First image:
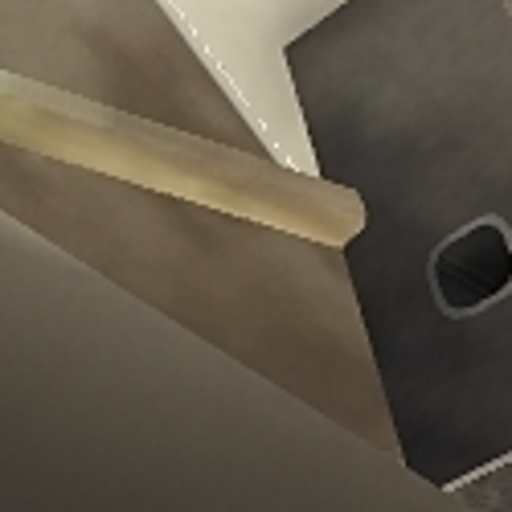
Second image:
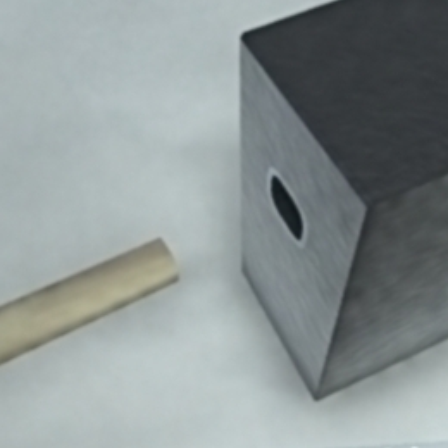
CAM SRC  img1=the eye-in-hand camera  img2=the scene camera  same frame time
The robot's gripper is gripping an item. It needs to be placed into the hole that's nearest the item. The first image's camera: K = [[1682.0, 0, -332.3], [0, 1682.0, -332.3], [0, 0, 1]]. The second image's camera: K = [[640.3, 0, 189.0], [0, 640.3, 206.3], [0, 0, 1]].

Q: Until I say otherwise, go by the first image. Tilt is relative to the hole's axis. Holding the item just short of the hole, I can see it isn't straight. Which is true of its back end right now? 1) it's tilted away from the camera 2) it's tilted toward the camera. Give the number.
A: 2
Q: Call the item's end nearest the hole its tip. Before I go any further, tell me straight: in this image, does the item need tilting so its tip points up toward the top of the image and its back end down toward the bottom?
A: No
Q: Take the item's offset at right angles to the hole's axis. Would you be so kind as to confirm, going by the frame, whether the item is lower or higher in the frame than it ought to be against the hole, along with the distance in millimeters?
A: Lower, 1.9 mm
